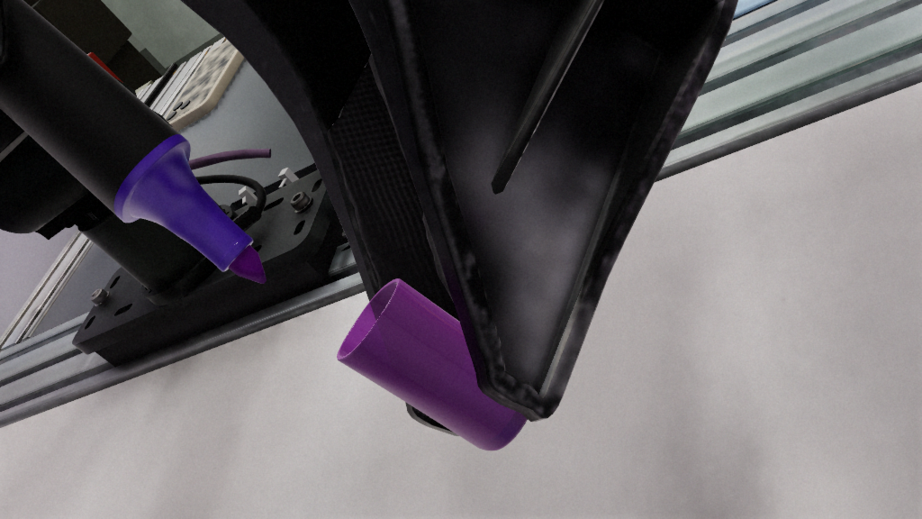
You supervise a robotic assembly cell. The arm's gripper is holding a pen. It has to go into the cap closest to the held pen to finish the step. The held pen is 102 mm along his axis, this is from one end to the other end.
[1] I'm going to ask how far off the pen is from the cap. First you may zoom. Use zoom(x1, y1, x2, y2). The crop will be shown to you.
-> zoom(130, 80, 460, 410)
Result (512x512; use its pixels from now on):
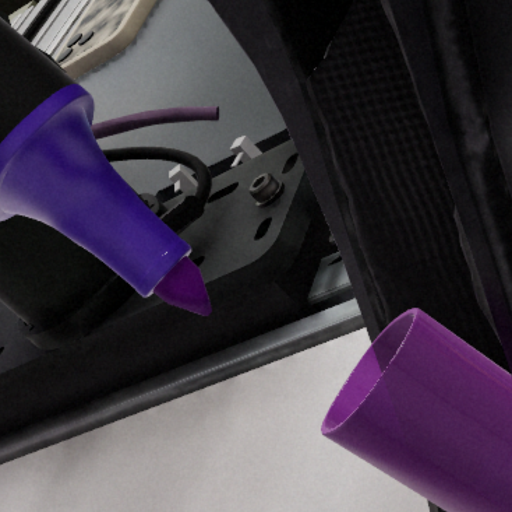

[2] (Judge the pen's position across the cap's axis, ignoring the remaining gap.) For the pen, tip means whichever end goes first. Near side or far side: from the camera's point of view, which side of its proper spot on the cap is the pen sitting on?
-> Far side

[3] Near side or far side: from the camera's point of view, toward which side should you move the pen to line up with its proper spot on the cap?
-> Near side

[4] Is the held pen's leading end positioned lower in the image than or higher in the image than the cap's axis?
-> lower

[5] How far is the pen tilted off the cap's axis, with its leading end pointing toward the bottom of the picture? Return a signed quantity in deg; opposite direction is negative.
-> +8

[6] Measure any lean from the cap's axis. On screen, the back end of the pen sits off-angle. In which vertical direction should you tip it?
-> Down
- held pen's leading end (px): (211, 311)
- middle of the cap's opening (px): (366, 371)
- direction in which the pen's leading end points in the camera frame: [0.73, 0.67, 0.13]
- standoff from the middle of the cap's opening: 17.9 mm
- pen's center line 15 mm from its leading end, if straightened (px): (102, 239)
